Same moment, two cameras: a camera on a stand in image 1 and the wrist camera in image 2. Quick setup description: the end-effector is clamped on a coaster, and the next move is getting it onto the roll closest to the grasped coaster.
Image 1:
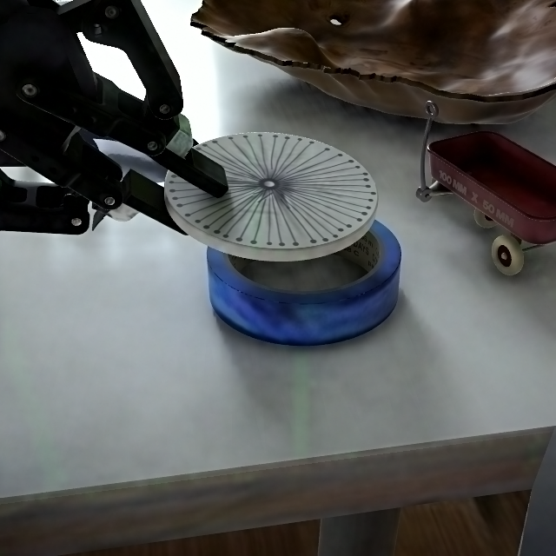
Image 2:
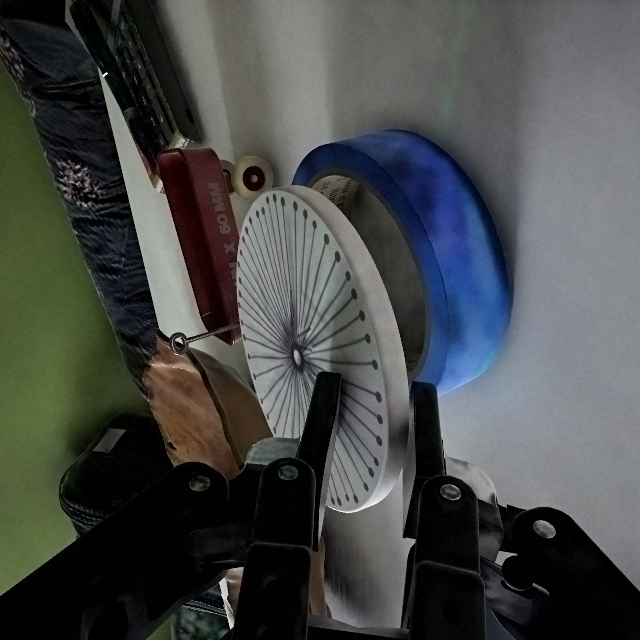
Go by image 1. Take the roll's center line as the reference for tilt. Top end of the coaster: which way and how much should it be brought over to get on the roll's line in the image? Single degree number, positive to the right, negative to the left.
-5°
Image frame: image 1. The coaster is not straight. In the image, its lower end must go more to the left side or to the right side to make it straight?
right
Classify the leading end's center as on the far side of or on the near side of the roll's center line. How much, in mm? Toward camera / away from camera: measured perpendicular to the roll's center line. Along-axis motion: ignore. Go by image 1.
5.8 mm to the far side
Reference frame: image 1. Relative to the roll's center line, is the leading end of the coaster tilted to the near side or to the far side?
Far side
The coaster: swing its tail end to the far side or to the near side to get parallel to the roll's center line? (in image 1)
Far side
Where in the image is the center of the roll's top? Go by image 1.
[303, 248]
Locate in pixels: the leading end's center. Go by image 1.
[271, 198]
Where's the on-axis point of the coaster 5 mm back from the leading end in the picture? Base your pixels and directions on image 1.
[271, 190]
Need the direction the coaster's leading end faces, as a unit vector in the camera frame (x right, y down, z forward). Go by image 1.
[-0.07, 0.78, 0.62]
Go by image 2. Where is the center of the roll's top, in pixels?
[354, 282]
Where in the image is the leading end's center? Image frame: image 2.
[317, 347]
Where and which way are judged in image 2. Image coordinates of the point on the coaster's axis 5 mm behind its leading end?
[303, 350]
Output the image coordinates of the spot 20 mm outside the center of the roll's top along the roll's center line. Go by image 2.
[305, 300]
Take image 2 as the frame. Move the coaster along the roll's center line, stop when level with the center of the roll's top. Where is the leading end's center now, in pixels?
[379, 321]
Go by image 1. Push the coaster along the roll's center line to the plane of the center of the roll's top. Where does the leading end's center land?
[271, 242]
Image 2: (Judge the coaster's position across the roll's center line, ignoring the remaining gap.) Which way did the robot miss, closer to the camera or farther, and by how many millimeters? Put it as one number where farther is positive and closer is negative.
-6.5 mm
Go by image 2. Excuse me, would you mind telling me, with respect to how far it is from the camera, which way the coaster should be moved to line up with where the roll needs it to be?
Farther from the camera
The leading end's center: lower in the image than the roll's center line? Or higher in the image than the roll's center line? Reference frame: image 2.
Lower
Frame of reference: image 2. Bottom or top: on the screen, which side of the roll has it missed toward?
bottom
